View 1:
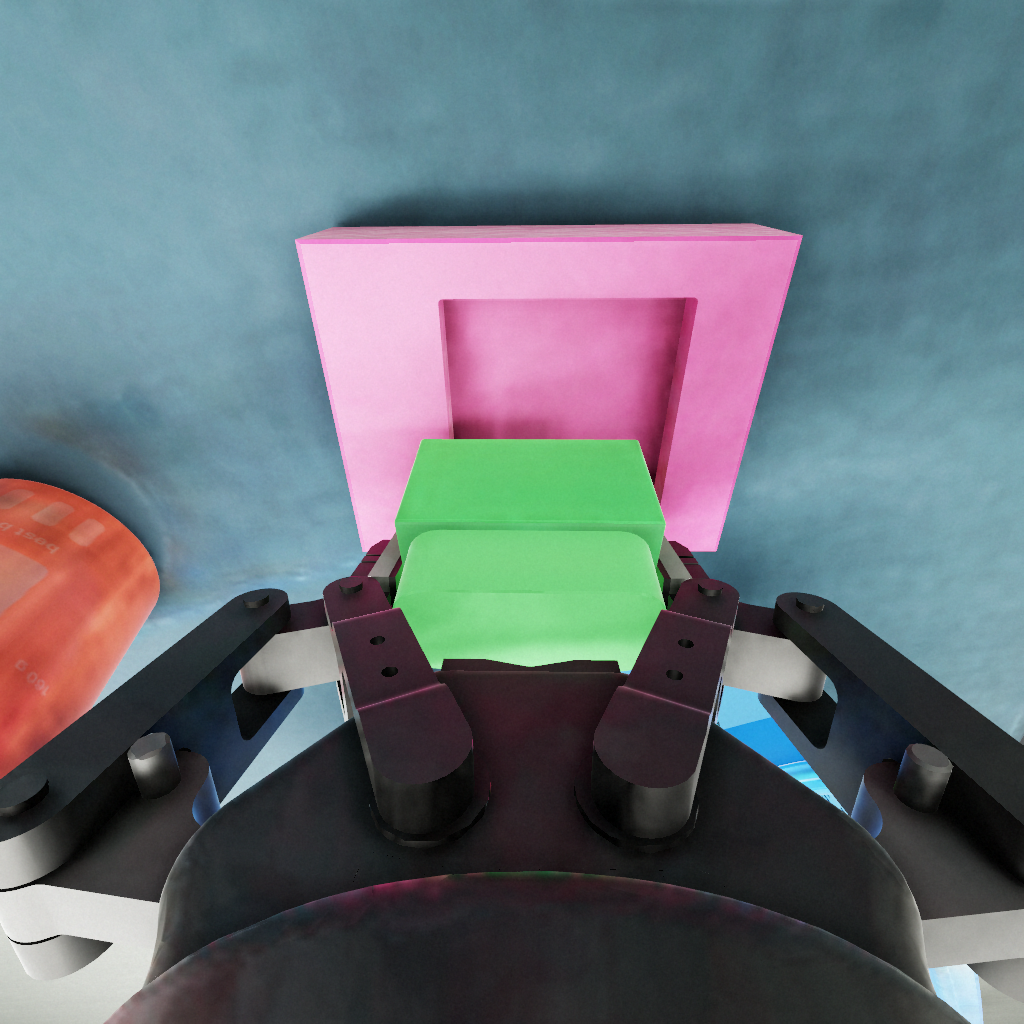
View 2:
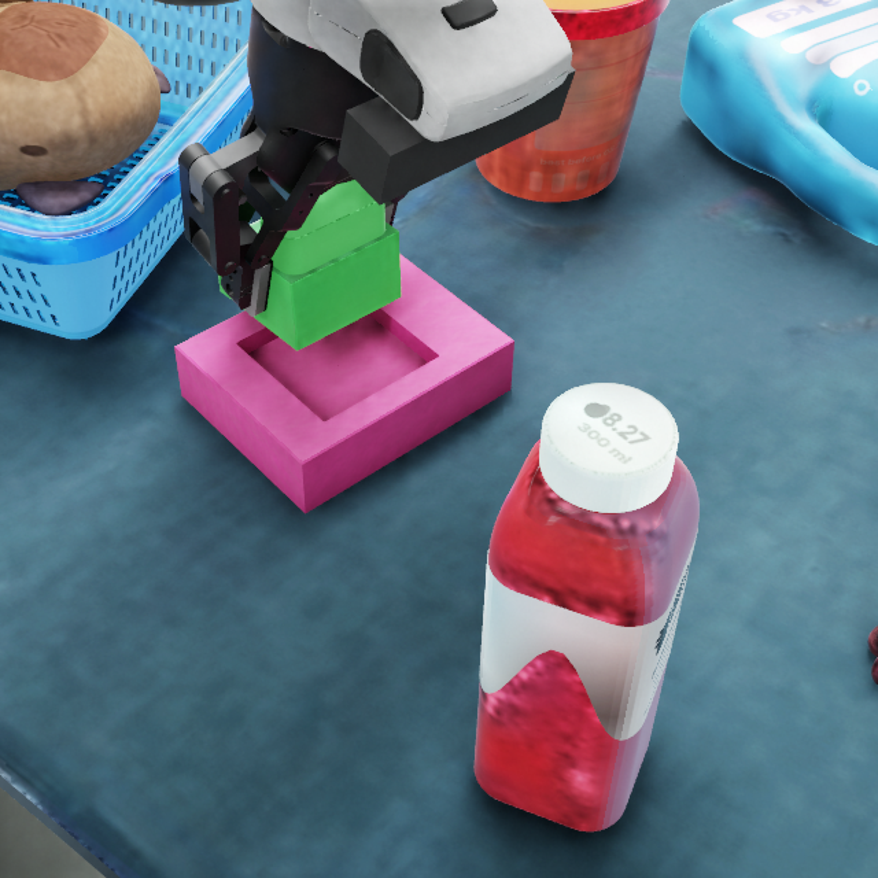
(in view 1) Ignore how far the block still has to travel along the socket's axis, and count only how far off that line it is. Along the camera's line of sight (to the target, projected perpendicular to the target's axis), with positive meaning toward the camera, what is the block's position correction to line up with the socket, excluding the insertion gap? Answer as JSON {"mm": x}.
{"mm": 31.7}
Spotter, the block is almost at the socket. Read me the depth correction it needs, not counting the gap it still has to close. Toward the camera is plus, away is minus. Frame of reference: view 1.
+31.7 mm
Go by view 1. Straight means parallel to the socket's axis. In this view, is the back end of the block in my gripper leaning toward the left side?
Yes
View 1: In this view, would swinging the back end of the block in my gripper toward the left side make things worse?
Yes
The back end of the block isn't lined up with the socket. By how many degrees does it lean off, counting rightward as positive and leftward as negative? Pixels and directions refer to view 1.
-2°
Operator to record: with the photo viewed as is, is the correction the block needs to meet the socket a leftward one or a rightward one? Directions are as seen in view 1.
Rightward
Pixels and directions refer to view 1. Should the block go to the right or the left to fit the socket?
It should go to the right.
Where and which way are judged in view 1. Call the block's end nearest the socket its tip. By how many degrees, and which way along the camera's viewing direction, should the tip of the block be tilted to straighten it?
4° away from the camera
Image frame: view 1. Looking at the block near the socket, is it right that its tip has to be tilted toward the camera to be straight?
No
